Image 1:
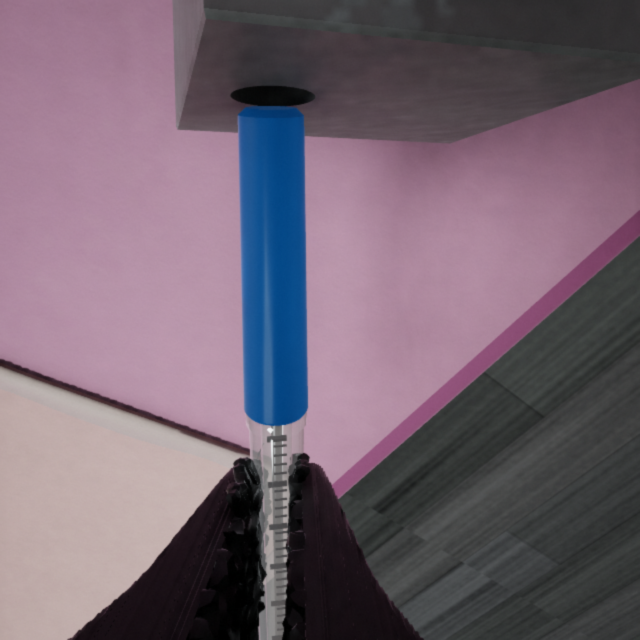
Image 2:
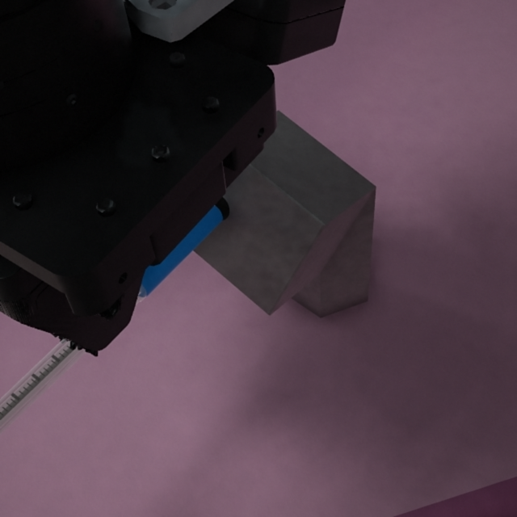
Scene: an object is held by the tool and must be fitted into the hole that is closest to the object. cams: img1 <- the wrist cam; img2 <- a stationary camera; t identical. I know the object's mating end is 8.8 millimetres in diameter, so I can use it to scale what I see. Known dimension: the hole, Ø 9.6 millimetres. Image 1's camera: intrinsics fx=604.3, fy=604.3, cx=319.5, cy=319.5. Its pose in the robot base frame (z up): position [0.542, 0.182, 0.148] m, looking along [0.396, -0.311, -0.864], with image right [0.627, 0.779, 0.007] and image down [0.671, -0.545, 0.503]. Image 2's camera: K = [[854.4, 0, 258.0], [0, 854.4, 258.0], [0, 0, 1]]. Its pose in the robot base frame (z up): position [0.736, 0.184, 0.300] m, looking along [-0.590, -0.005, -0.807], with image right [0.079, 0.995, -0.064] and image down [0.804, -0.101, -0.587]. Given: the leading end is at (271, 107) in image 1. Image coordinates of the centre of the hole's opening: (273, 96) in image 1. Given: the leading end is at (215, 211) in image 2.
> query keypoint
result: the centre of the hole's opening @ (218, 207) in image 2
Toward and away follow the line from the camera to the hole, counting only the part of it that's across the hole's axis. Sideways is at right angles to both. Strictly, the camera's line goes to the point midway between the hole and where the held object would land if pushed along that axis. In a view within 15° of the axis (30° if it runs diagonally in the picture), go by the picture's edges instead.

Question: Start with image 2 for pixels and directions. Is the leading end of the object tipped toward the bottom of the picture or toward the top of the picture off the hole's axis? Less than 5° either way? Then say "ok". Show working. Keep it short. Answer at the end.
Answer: Leading end at (215, 211)
50 mm back along its center line: (117, 305)
If it were straight, that would be at (117, 272)
The difference has a component of 28.5 px toward the bottom of the picture
At about 3.29 px/mm, that's 28.5 / 3.29 = 8.7 mm
Its tail end leans asin(8.7 / 50) = 10° that way, so its leading end points toward the top of the picture
=> up
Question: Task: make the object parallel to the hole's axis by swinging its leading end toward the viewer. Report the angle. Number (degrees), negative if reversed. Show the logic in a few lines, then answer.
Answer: If it were straight, the object would be seen about 43° from end-on
It's seen about 57° from end-on
Its tail end leans 57 - 43 = 14° away from the viewer, so its leading end points toward the viewer
=> -14
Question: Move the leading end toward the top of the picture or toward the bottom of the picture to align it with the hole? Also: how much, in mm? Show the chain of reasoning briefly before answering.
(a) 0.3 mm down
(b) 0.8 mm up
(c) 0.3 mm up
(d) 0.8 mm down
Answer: Leading end at (215, 211), hole at (218, 207)
Gap along the axis ≈ 0.9 mm
Pushed straight in, it lands at (216, 210)
Its miss has a component of 2.2 px toward the bottom of the picture
Scale that way ≈ 2.93 px/mm
Offset = 2.2 / 2.93 = 0.8 mm
=> b
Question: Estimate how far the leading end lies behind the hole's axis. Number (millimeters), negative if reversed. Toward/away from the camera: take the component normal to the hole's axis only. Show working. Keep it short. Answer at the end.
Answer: Image 2: leading end at (215, 211), hole at (218, 207)
Image 1: leading end at (271, 107), hole at (273, 96)
Let g be the gap along the axis, d the offset away from image 2's camera, and s the offset downward in image 2
s ≈ 0.7 mm
In image 2 it looks 1.6 mm out along the axis: 0.68 g + 0.73 d = 1.6
In image 1 it looks 1.2 mm out along the axis: 0.97 g + 0.19 d + 0.14 s = 1.2
Solving: g = 0.9 mm, d = 1.4 mm
=> 1.4
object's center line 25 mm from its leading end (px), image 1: (274, 306)
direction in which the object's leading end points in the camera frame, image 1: [0.01, -0.92, -0.40]
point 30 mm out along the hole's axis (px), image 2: (162, 241)
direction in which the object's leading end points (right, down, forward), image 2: [0.58, -0.61, 0.54]
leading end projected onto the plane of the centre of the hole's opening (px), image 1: (270, 100)
